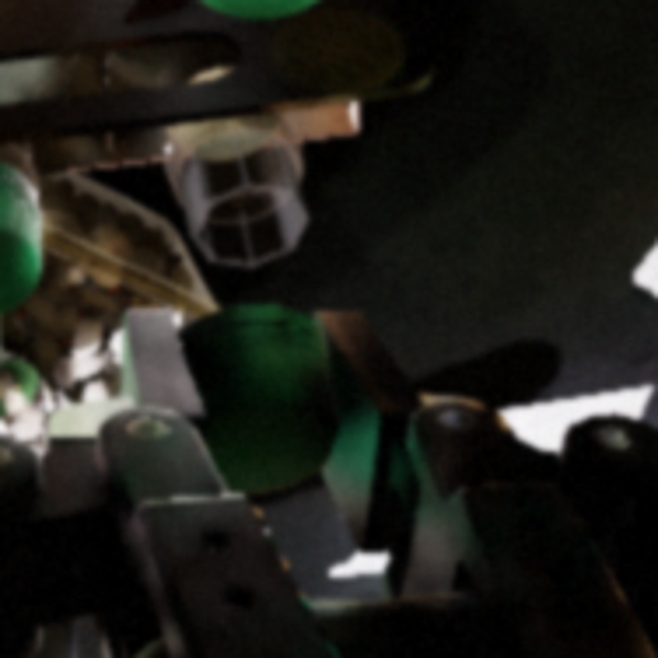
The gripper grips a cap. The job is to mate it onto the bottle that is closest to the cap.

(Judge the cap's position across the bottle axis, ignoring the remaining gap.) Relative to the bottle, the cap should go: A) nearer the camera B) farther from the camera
B

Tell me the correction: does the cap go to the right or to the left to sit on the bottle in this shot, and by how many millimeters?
To the right, 5 millimeters
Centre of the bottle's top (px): (248, 227)
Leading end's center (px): (244, 356)
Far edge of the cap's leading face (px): (254, 401)
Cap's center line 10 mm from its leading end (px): (252, 409)

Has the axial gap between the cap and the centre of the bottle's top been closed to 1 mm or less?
No
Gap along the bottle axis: 28 mm
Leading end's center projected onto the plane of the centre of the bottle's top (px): (219, 226)
